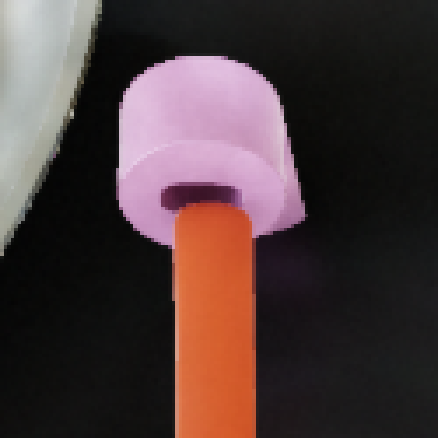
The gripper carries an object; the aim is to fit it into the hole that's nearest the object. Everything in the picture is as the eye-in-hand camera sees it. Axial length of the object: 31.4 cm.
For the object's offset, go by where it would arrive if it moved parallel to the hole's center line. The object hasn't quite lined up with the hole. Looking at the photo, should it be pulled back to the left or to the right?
It should be pulled back to the left.
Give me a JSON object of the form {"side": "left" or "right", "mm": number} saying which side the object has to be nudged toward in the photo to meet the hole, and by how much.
{"side": "left", "mm": 2.2}
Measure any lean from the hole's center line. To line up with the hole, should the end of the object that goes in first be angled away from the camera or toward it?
toward
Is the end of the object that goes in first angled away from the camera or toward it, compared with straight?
away
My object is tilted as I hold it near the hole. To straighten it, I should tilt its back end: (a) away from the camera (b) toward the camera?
a
